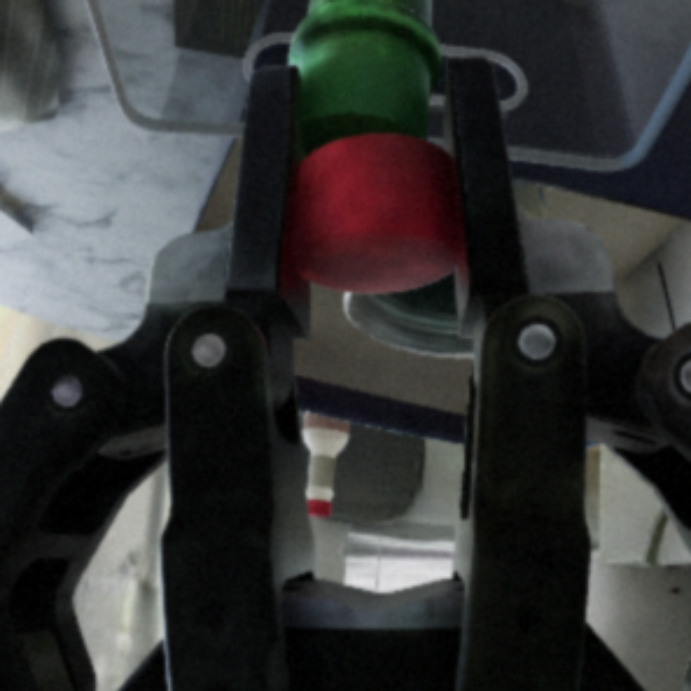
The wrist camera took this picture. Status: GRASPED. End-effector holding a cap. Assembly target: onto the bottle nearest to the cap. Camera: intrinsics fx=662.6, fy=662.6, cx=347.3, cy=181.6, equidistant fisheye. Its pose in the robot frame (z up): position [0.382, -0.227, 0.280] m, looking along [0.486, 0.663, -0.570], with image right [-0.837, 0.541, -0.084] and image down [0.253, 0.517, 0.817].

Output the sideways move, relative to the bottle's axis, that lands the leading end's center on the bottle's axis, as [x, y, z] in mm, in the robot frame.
[2.8, -1.6, 0.0]
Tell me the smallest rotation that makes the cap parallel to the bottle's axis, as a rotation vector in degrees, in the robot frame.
[7, 2, 0]
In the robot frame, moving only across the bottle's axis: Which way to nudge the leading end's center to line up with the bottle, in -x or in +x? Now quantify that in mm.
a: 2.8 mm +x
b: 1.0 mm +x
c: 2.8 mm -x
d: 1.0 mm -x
a
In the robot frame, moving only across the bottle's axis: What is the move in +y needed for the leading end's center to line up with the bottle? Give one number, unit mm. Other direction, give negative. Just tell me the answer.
-1.6
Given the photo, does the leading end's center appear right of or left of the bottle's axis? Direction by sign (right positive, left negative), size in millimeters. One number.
3.2
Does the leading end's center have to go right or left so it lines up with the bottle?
Left
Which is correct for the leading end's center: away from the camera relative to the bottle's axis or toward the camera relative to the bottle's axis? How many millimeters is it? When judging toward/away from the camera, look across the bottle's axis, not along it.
Toward, 0.3 mm
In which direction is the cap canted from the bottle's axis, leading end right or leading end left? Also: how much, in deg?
Left, 6°
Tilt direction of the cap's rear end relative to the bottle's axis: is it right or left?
Right
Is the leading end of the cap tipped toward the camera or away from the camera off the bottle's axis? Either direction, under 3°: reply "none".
Toward
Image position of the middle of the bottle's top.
(356, 159)
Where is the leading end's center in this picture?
(376, 178)
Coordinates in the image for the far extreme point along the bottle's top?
(354, 198)
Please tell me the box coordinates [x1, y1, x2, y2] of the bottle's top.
[286, 113, 426, 197]
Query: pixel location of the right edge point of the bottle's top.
(426, 165)
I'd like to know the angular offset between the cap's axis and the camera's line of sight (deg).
60°
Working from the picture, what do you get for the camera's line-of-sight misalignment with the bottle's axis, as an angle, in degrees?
53°
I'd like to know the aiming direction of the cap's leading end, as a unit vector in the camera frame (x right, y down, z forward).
[-0.01, -0.86, 0.50]
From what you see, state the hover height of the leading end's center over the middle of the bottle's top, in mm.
3.4 mm
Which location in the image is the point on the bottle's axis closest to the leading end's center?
(354, 177)
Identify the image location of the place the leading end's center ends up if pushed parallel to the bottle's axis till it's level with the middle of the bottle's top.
(377, 159)
